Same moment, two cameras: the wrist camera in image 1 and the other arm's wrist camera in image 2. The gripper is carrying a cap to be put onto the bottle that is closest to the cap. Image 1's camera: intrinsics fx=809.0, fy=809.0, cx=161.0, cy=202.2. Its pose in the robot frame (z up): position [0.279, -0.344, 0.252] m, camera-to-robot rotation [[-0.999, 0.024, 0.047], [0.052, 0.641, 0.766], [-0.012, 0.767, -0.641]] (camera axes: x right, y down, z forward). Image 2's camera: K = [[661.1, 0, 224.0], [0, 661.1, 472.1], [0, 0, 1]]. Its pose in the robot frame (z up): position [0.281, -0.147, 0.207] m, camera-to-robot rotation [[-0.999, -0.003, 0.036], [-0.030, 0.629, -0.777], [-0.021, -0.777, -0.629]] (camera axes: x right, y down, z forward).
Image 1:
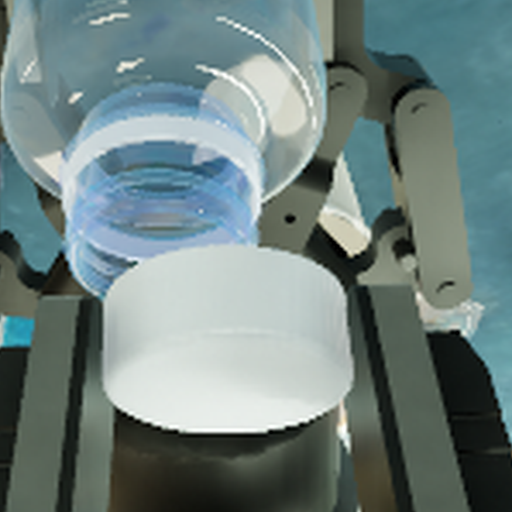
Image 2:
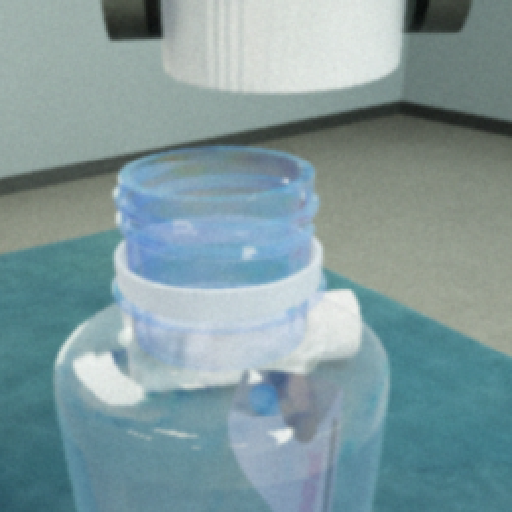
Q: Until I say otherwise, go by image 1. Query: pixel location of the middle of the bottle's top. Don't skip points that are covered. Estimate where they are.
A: (161, 264)
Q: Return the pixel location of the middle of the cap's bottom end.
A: (223, 307)
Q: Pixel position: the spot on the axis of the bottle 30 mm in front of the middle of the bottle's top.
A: (158, 460)
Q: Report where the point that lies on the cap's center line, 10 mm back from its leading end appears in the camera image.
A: (226, 378)
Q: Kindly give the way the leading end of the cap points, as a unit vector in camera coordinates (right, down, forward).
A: [0.01, -0.82, 0.58]
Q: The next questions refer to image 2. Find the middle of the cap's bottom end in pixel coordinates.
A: (280, 62)
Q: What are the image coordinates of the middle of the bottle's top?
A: (216, 169)
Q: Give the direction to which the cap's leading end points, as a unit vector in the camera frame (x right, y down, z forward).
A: [0.03, 0.72, 0.69]
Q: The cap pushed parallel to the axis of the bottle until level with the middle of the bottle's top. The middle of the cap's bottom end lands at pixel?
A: (277, 156)
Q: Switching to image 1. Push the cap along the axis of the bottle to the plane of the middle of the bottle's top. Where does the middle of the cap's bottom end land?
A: (220, 235)
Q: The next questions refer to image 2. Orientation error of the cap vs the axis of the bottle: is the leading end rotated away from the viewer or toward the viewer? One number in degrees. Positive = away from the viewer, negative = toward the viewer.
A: +5
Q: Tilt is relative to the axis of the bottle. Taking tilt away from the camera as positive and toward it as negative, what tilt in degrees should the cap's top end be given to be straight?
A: +5°
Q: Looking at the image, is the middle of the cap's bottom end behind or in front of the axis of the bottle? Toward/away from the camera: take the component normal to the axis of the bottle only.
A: Behind
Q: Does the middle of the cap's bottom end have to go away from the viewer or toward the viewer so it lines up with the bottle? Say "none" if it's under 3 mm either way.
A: Toward
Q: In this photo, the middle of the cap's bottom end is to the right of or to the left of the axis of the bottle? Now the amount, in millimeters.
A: 8.8 mm right
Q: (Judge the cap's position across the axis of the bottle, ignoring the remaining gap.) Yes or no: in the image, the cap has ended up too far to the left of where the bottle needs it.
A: No
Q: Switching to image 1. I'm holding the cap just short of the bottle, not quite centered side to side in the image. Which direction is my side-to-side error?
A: Rightward.
